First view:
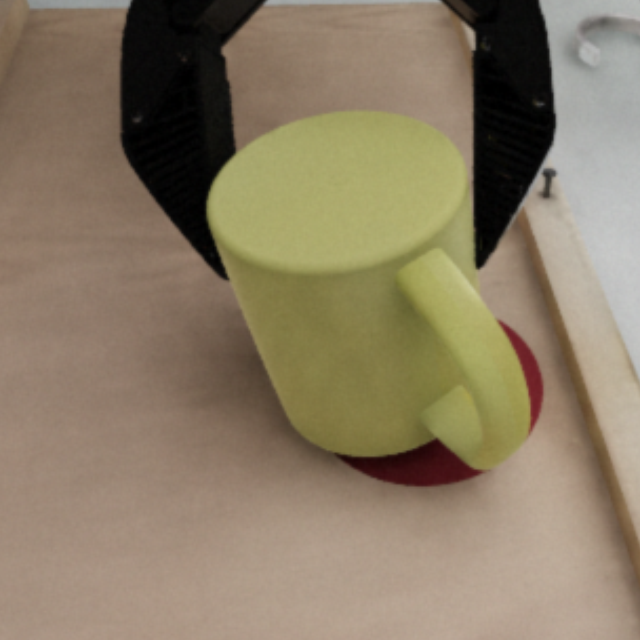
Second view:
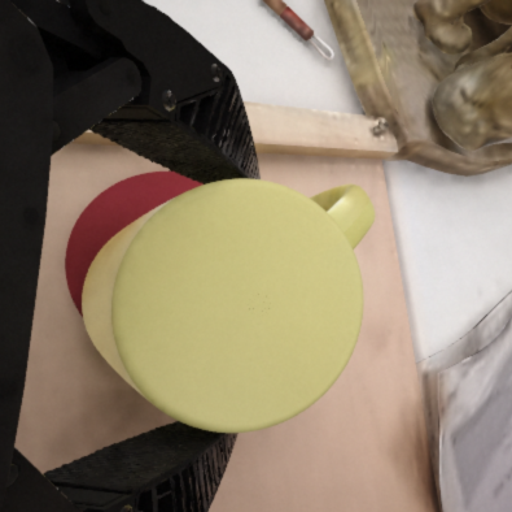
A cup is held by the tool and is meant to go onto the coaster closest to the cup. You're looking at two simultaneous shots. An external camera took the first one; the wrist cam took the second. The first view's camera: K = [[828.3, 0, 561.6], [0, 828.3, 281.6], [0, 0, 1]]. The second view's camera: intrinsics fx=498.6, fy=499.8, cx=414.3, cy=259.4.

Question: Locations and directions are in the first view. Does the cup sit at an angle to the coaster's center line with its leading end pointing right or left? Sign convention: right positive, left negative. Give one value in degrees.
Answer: 7

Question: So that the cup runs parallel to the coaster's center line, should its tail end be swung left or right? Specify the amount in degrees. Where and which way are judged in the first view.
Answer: 7° right

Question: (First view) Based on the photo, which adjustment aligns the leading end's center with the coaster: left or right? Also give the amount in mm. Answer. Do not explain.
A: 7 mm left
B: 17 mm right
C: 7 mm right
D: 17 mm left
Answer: B

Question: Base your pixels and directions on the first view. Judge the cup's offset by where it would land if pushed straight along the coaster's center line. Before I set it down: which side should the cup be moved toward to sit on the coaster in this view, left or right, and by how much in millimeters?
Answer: Right, 17 millimeters

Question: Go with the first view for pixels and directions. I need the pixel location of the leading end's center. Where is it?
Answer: (384, 371)

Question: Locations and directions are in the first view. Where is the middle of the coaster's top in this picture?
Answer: (428, 384)

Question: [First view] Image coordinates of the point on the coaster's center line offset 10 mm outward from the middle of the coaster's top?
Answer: (428, 368)

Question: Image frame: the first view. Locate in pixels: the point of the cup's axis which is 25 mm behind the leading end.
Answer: (373, 329)

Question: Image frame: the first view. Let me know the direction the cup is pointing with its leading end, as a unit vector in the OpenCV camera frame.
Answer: [0.01, 0.70, 0.71]

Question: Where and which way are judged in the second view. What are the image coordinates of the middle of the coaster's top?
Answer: (181, 264)

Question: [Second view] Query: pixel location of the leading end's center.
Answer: (183, 298)

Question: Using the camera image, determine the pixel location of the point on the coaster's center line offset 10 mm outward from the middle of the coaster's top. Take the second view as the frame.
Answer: (187, 261)

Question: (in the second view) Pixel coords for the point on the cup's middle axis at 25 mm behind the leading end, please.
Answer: (197, 299)

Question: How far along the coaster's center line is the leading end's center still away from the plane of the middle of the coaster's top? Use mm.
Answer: 7 mm

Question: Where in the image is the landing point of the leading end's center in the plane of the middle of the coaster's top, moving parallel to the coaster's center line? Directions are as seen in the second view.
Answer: (179, 299)

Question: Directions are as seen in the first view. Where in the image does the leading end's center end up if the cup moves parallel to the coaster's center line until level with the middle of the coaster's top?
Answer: (385, 383)

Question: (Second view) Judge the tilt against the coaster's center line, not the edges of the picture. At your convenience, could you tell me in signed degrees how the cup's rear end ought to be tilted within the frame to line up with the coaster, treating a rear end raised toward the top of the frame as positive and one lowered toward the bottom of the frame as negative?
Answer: +7°

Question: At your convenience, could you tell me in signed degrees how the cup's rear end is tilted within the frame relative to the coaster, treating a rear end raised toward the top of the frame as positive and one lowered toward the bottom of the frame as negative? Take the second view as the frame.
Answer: -7°
